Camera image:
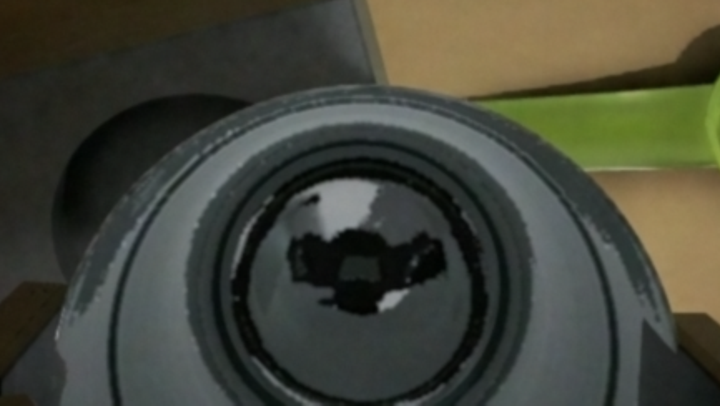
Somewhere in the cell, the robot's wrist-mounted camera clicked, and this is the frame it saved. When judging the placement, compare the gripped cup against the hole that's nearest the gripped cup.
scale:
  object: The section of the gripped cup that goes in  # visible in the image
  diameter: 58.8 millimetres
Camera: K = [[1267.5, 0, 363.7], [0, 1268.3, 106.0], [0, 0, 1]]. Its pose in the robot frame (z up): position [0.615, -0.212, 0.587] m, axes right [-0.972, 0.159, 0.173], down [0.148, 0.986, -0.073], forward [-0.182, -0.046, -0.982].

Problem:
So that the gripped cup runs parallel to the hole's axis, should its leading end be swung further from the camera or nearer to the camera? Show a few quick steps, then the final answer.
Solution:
If it were straight, the gripped cup would be seen about 30° from end-on
It's seen about 7° from end-on
Its back end leans 30 - 7 = 23° nearer to the camera, so its leading end points further from the camera
So: nearer
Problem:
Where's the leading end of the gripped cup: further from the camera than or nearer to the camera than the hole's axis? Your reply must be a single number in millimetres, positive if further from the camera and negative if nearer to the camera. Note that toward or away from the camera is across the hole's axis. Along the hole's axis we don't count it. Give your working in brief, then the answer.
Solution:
Leading end at [360, 284], hole at [203, 235]
Gap along the axis ≈ 20.3 mm
Pushed straight in, it lands at [360, 232]
Its miss has a component of 22.0 px nearer to the camera
Scale that way ≈ 4.49 px/mm
Offset = 22.0 / 4.49 = 4.9 mm
So: -4.9
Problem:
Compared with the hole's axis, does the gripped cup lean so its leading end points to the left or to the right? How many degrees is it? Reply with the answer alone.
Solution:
right, 2°
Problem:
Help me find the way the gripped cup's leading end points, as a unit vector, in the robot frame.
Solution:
[-0.17, -0.04, -0.98]
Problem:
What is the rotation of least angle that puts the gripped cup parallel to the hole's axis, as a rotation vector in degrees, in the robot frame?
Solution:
[-22, 4, 4]
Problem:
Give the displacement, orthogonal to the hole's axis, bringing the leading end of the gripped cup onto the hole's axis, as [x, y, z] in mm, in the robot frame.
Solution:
[30.3, -4.5, -5.7]
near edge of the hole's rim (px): [218, 95]
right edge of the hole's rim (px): [353, 254]
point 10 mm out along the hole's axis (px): [197, 259]
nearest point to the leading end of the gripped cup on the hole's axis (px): [190, 286]
